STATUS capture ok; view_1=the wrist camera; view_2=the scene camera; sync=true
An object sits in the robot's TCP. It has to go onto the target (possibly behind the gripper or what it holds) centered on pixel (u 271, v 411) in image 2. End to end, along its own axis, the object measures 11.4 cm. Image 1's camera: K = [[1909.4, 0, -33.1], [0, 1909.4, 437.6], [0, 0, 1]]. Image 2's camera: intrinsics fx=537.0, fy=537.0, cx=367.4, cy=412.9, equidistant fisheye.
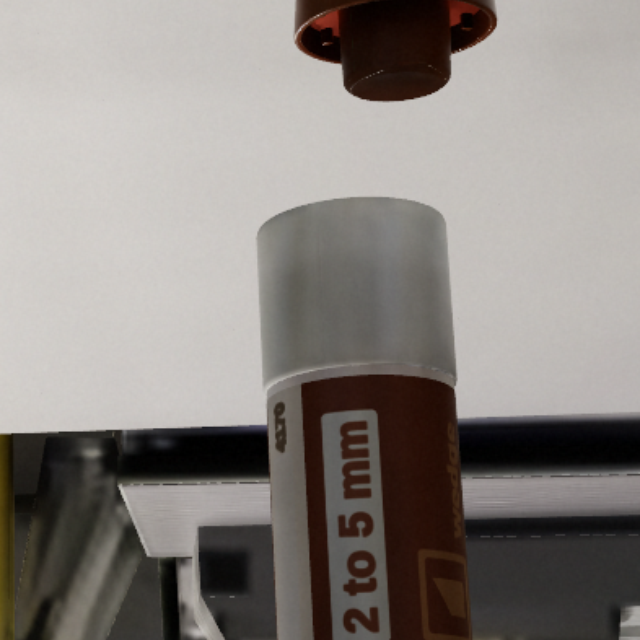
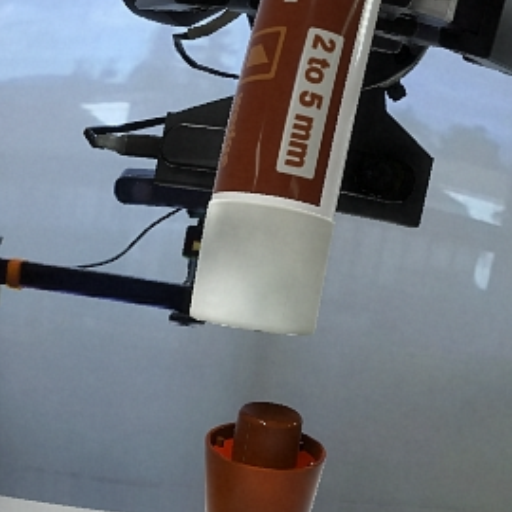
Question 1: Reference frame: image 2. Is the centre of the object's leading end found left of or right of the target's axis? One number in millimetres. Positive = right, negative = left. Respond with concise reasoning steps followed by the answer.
Leading end at [251, 324], target at [271, 411]
Gap along the axis ≈ 13.1 mm
Pushed straight on, it lands at [239, 412]
Its miss has a component of 31.2 px left
Scale that way ≈ 6.69 px/mm
Offset = 31.2 / 6.69 = 4.7 mm
Answer: -4.7

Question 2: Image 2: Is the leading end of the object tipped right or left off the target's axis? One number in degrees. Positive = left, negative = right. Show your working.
Leading end at [251, 324]
30 mm back along its center line: [291, 118]
If it were straight, that would be at [292, 113]
The difference has a component of 0.3 px right
At about 7.21 px/mm, that's 0.3 / 7.21 = 0.0 mm
Its back end leans asin(0.0 / 30) = 0° that way
Answer: 0

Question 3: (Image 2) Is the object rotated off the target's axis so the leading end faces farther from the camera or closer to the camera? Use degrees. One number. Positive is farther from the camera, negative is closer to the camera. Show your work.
If it were straight, the object would be seen about 80° from end-on
It's seen about 85° from end-on
Its back end leans 85 - 80 = 5° farther from the camera, so its leading end points closer to the camera
Answer: -5

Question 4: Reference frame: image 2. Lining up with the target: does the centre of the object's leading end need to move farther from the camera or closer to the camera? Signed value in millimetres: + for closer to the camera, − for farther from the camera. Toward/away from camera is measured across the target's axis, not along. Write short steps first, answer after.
Image 2: leading end at [251, 324], target at [271, 411]
Image 1: leading end at [350, 228], target at [397, 87]
Let g be the gap along the axis, d the offset away from image 2's camera, and s the offset to the right in image 2
s ≈ -4.7 mm
In image 2 it looks 11.5 mm out along the axis: 0.95 g + 0.32 d + 0.01 s = 11.5
In image 1 it looks 12.9 mm out along the axis: 0.95 g - 0.31 d + 0.05 s = 12.9
Solving: g = 13.0 mm, d = -2.5 mm
Answer: -2.5
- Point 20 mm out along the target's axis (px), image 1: [406, 292]
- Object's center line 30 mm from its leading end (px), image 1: [367, 537]
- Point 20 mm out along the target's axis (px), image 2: [292, 279]
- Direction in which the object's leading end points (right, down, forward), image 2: [-0.18, 0.96, 0.21]
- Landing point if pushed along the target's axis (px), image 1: [344, 97]

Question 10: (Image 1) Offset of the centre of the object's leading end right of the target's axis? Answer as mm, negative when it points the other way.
-5.0

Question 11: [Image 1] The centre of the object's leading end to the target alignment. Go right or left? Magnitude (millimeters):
Right, 5.0 mm
